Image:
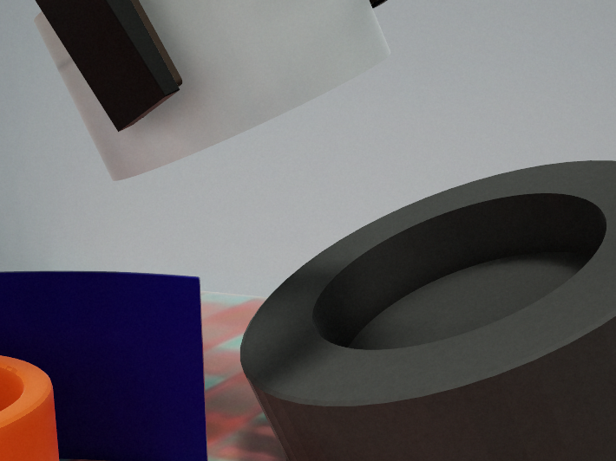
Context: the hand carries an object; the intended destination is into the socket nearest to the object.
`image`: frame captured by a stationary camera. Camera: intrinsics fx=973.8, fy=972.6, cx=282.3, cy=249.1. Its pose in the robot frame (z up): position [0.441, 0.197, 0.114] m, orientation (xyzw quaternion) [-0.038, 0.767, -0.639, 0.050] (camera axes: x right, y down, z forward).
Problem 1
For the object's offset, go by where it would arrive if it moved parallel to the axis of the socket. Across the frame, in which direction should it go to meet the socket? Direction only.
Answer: right

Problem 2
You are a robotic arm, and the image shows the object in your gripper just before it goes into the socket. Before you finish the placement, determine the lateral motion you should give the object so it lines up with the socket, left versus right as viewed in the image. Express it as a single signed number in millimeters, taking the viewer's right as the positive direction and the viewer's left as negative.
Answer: +34.7 mm

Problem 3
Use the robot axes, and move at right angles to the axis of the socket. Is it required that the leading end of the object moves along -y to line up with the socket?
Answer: no

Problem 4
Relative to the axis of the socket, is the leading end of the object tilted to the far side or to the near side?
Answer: near side

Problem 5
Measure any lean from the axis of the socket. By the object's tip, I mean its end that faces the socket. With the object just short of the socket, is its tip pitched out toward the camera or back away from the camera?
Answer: Out toward the camera

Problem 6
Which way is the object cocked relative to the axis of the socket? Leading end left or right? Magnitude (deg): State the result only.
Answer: right, 1°

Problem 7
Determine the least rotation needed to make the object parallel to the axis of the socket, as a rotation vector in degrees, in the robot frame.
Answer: [-5, -1, 2]

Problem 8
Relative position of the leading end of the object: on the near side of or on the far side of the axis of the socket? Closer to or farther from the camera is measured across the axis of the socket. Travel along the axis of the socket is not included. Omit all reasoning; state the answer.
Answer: far side

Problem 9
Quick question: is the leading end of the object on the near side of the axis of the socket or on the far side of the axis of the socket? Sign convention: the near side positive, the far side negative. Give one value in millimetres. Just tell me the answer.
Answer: -5.7

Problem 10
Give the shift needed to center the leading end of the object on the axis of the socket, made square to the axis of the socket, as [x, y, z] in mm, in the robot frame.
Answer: [-32.9, 2.3, 11.9]
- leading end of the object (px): [250, 115]
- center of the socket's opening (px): [452, 264]
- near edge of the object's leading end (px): [244, 131]
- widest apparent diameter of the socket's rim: 310 px
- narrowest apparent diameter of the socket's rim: 120 px
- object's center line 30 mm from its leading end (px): [202, 9]
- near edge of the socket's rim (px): [489, 324]
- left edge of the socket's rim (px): [312, 322]
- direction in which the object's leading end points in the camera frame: [0.41, 0.89, 0.21]
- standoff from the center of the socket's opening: 59.4 mm
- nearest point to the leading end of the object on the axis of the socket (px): [374, 65]
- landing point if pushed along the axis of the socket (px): [334, 304]
